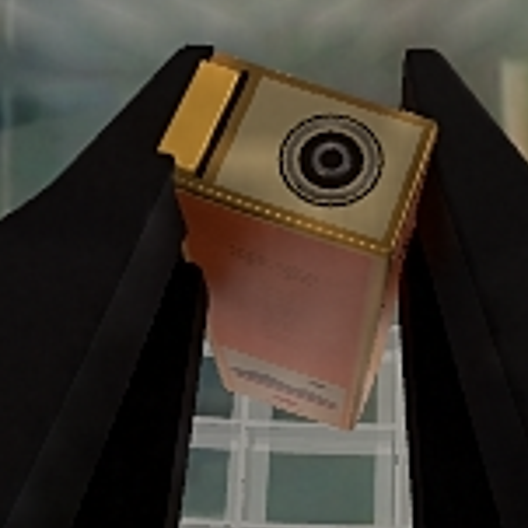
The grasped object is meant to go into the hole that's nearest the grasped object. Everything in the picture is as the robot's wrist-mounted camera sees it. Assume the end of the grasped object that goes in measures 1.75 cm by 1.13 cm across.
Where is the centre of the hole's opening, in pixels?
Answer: (323, 376)
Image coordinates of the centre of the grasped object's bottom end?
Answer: (302, 373)
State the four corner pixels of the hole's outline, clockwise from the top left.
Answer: (253, 329), (395, 330), (396, 423), (249, 421)
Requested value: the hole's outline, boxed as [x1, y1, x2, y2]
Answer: [249, 329, 396, 423]
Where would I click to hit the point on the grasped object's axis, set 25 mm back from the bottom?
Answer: (301, 330)
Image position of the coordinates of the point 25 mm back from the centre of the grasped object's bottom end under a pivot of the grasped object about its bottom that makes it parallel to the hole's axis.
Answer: (297, 325)
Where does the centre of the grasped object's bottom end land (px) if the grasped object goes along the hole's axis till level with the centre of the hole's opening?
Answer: (302, 374)
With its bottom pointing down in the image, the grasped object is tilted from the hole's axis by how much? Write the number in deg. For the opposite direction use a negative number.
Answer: -1
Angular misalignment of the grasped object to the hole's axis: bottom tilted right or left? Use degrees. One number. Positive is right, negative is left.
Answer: -1
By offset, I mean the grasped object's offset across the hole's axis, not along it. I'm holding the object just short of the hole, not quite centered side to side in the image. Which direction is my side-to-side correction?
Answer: Rightward.
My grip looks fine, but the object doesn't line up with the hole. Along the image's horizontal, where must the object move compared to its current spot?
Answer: To the right of it.
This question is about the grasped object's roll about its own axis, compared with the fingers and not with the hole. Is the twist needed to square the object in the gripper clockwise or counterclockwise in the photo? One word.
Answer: counterclockwise
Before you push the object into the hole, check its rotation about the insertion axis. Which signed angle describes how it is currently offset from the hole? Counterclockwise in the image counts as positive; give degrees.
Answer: -19°
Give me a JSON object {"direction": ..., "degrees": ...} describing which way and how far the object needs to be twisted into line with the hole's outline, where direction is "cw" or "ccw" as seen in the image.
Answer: {"direction": "ccw", "degrees": 19}
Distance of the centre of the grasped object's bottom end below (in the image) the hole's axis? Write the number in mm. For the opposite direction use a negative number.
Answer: 0
